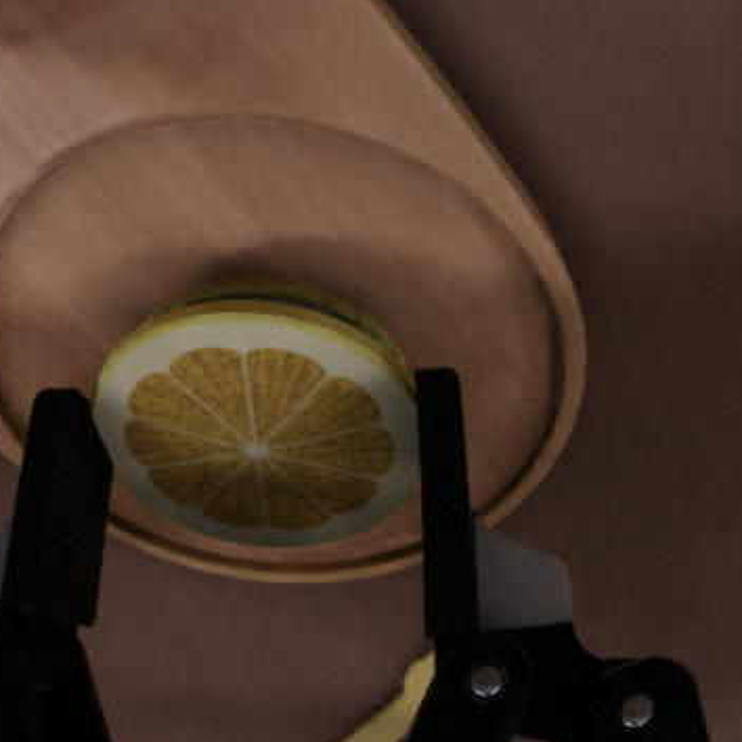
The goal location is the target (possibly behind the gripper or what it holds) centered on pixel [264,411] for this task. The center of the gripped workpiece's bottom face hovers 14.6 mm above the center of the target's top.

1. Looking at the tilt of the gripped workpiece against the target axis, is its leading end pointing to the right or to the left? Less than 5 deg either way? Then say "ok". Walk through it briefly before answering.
Leading end at x=259, y=433
10 mm back along its center line: x=251, y=477
If it were straight, that would be at x=250, y=476
The difference has a component of 0.2 px to the right
At about 6.19 px/mm, that's 0.2 / 6.19 = 0.0 mm
Its back end leans asin(0.0 / 10) = 0° that way
=> ok
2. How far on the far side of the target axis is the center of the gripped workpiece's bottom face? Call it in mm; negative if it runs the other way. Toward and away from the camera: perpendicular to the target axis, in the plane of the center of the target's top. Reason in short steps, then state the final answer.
Leading end at x=259, y=433, target at x=264, y=411
Gap along the axis ≈ 14.6 mm
Pushed straight on, it lands at x=270, y=378
Its miss has a component of 33.2 px nearer to the camera
Scale that way ≈ 3.75 px/mm
Offset = 33.2 / 3.75 = 8.9 mm
=> -8.9
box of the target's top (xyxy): [122, 291, 413, 503]
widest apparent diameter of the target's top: 294 px
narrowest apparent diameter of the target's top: 208 px
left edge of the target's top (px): x=120, y=381
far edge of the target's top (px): x=246, y=500
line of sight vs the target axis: 45 deg
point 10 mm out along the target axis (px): x=257, y=448
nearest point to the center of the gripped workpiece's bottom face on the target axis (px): x=253, y=466
